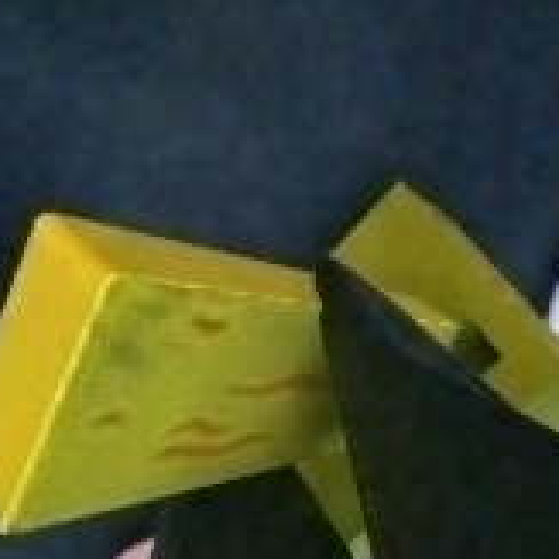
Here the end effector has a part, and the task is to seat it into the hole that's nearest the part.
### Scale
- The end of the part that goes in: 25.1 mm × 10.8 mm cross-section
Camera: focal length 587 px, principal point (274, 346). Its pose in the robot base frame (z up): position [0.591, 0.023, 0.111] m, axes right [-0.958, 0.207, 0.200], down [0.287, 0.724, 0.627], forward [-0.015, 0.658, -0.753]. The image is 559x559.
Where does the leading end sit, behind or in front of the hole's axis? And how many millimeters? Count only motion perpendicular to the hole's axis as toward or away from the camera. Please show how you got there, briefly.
Leading end at (401, 369), hole at (425, 379)
Gap along the axis ≈ 5.0 mm
Pushed straight in, it lands at (415, 375)
Its miss has a component of 11.5 px away from the viewer
Scale that way ≈ 4.59 px/mm
Offset = 11.5 / 4.59 = 2.5 mm
Final answer: Behind, 2.5 mm
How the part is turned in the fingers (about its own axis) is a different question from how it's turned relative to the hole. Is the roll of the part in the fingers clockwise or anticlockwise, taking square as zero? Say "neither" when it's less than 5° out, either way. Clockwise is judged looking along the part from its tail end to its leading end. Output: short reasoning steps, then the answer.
Across its leading end, its midline runs from (367, 423) to (437, 311)
Square in the fingers, that would run from (356, 411) to (451, 322)
So it's rolled about 15° anticlockwise
Final answer: Anticlockwise
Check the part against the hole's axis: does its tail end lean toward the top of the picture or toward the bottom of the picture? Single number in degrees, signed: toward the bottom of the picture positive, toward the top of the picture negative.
10
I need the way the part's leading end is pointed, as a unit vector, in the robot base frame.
[-0.57, 0.67, -0.48]
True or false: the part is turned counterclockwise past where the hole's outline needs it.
True
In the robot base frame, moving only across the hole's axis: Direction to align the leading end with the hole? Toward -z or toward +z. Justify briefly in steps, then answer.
Move toward the bottom of the picture ≈ 0.0 mm, along [0.65, 0.61, 0.45]
Move away from the viewer ≈ -2.5 mm, along [0.49, 0.12, -0.87]
z: 0.0 × 0.45 + -2.5 × -0.87 = 2.2 mm
Final answer: +z
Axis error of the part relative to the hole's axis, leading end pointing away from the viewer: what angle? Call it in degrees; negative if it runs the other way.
13
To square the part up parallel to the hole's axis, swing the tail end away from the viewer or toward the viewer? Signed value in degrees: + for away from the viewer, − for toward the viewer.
13
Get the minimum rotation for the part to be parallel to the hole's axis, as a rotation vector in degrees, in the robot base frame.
[13, 9, -3]
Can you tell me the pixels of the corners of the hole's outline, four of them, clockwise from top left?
(360, 399), (462, 308), (502, 356), (390, 449)
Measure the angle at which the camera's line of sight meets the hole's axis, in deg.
32°
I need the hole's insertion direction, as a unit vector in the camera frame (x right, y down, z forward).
[0.67, 0.26, 0.69]
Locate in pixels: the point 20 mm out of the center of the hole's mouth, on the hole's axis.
(365, 352)
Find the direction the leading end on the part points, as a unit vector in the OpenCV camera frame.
[0.58, 0.02, 0.81]
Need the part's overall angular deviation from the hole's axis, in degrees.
16°
